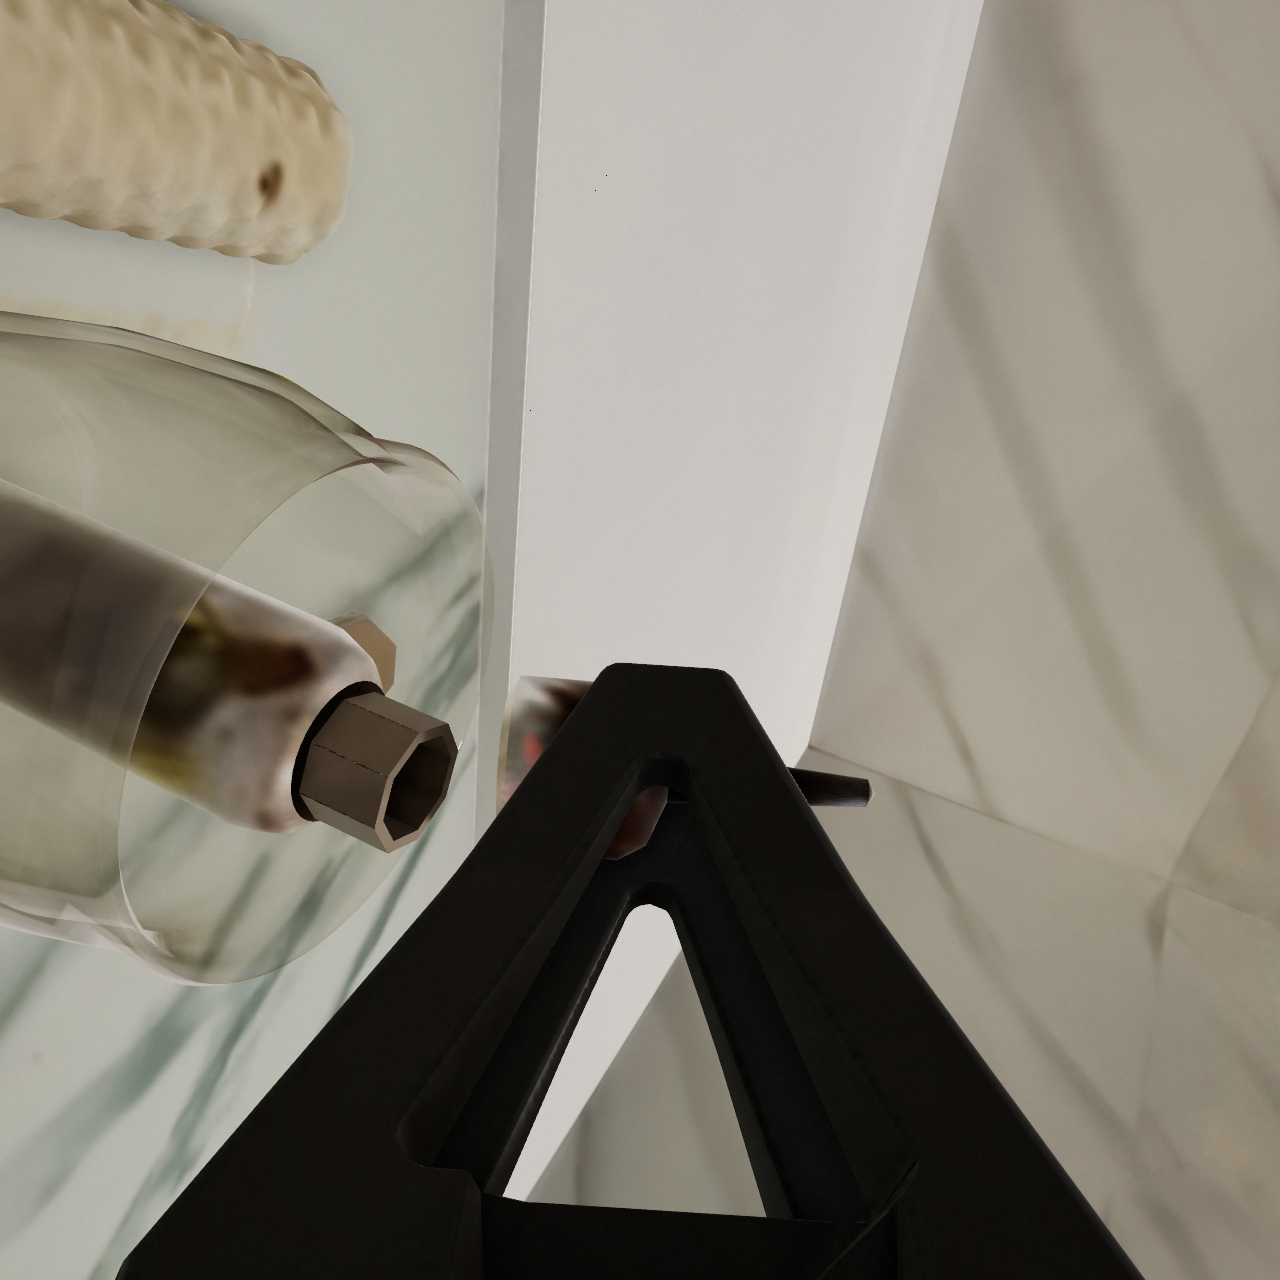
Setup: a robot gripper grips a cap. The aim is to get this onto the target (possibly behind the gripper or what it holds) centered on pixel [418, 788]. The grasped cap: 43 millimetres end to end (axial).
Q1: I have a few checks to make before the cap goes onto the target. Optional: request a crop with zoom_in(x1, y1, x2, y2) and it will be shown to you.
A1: zoom_in(290, 470, 990, 1170)
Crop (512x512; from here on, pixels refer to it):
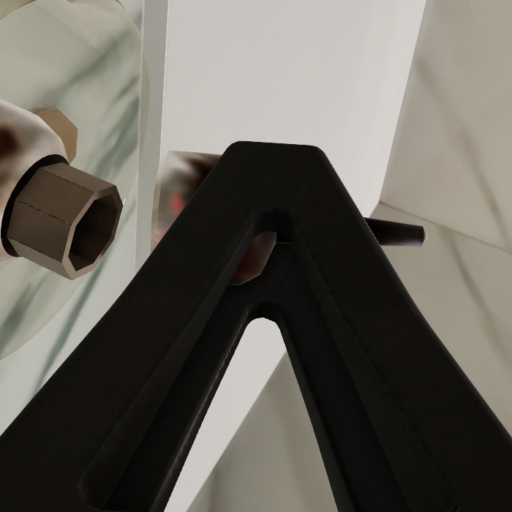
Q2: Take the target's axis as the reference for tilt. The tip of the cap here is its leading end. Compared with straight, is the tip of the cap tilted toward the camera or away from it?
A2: The tip is tilted 15° toward the camera.
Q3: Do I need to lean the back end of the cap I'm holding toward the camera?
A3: Yes.
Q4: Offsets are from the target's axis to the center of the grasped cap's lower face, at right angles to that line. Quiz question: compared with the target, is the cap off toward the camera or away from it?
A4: Away from it
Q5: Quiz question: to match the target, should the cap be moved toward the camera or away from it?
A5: Toward it
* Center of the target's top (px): [94, 232]
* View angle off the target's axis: 64°
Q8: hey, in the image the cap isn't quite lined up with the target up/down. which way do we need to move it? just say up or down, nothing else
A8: down
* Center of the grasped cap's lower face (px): [157, 212]
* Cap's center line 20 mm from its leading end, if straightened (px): [269, 261]
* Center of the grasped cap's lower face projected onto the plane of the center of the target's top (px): [125, 199]
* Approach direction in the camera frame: [-0.89, -0.33, 0.31]
